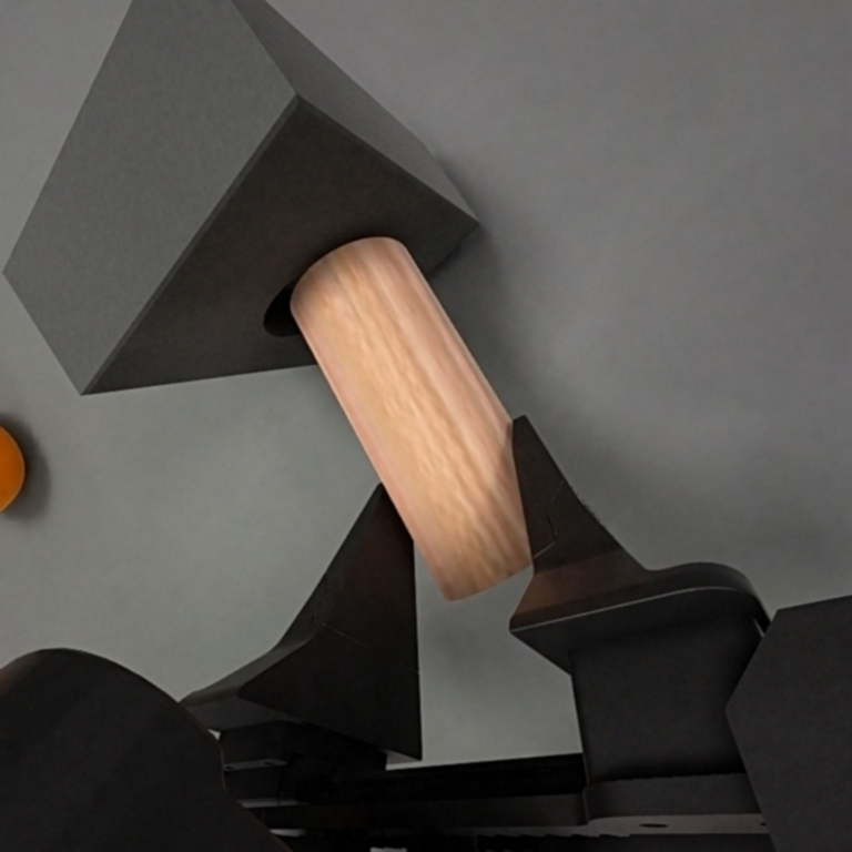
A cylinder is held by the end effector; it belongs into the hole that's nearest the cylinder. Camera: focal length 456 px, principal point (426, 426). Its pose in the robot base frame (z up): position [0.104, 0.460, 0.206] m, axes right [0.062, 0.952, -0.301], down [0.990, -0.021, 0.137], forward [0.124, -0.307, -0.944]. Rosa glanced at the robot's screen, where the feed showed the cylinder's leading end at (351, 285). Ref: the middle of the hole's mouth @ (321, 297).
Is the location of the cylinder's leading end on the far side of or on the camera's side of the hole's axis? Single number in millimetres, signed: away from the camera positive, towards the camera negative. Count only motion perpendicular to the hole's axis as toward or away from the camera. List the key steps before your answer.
Leading end at (351, 285), hole at (321, 297)
Gap along the axis ≈ 4.2 mm
Pushed straight in, it lands at (344, 275)
Its miss has a component of 5.7 px towards the camera
Scale that way ≈ 1.25 px/mm
Offset = 5.7 / 1.25 = 4.6 mm
Answer: -4.6
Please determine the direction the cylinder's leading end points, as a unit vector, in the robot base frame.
[-0.85, -0.50, -0.15]
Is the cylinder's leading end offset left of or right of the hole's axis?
Right
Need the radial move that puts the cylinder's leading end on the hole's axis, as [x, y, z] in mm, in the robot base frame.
[6.2, -9.7, -0.9]
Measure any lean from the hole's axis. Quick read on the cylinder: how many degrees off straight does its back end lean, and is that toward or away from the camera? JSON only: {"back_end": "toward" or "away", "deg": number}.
{"back_end": "toward", "deg": 7}
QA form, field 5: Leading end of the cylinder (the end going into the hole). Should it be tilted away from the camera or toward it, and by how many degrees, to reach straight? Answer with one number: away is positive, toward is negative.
-7°
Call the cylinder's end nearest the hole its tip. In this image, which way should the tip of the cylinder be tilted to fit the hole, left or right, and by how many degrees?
Left, 5 degrees
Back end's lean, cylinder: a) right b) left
b
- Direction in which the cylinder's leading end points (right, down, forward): [-0.49, -0.85, 0.19]
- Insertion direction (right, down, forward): [-0.56, -0.82, 0.06]
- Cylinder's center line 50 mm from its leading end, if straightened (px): (435, 407)
